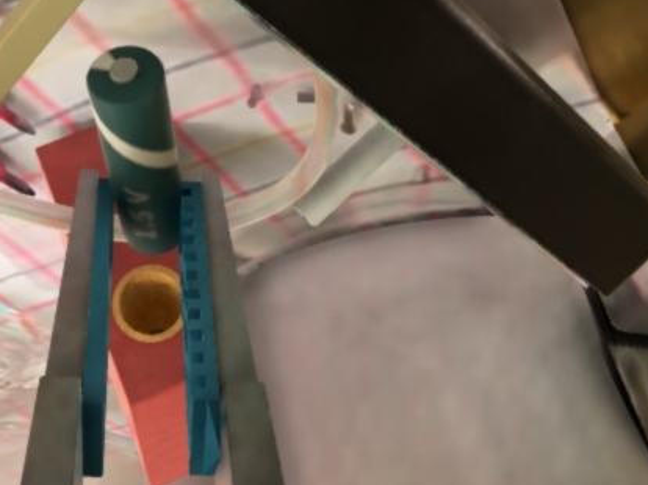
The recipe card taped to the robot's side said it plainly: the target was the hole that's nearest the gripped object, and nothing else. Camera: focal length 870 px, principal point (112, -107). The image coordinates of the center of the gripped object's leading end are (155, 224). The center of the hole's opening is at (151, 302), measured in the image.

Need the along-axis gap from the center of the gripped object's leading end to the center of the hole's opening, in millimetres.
35.6
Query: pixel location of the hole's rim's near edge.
(156, 334)
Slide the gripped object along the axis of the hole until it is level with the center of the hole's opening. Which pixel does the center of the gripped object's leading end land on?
(169, 311)
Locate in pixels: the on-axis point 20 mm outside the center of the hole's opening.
(142, 255)
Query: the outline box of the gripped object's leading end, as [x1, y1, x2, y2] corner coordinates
[122, 195, 189, 256]
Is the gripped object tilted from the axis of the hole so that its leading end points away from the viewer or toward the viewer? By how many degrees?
1° toward
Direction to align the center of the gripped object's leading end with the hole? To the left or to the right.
Left
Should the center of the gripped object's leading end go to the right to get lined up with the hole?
No
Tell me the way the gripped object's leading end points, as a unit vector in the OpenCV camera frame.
[0.14, 0.79, 0.60]
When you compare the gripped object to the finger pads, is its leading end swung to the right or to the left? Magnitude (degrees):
8° right
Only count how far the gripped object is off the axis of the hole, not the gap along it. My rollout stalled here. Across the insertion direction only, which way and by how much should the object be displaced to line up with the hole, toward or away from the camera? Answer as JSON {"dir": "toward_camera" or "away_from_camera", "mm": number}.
{"dir": "away_from_camera", "mm": 2.9}
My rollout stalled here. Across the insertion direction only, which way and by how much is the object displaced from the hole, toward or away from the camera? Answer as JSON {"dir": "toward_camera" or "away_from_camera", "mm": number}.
{"dir": "toward_camera", "mm": 2.9}
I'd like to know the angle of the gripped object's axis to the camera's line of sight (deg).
32
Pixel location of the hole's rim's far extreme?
(146, 271)
